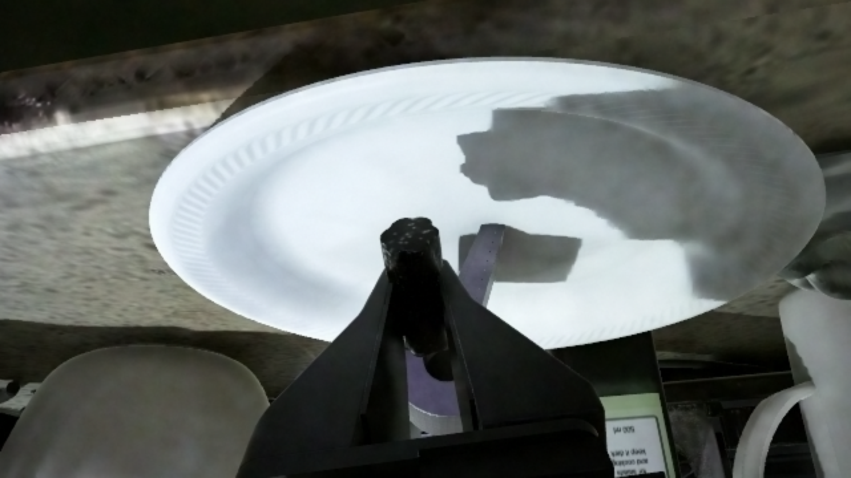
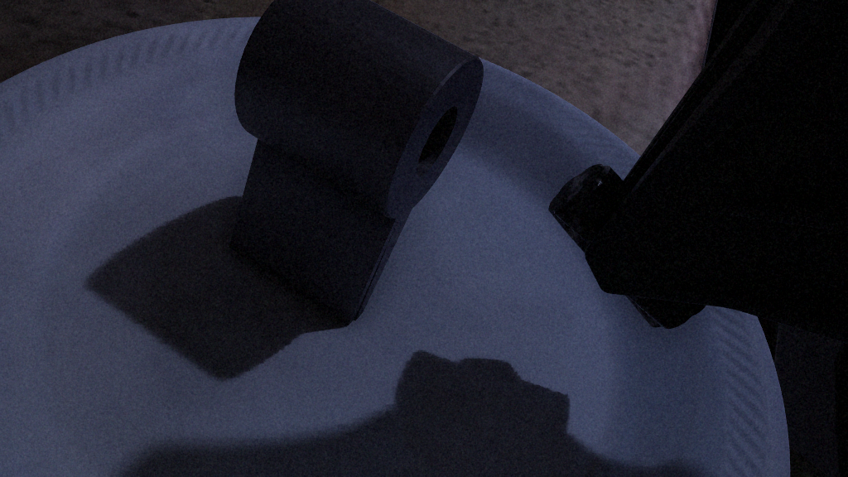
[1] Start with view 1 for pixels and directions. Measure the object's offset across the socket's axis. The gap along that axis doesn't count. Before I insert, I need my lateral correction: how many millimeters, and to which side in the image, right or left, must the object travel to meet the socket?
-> 6 mm, right

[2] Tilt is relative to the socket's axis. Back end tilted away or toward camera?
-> away

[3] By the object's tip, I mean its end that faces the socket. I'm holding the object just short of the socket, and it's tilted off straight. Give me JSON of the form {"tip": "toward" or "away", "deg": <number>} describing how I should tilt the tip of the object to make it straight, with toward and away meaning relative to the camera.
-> {"tip": "away", "deg": 28}

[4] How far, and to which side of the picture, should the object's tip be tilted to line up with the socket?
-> 4° to the left

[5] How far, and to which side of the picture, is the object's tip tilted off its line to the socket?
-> 4° to the right

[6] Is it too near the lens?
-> Yes

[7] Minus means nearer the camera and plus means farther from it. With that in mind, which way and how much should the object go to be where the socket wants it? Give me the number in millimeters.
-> +3 mm
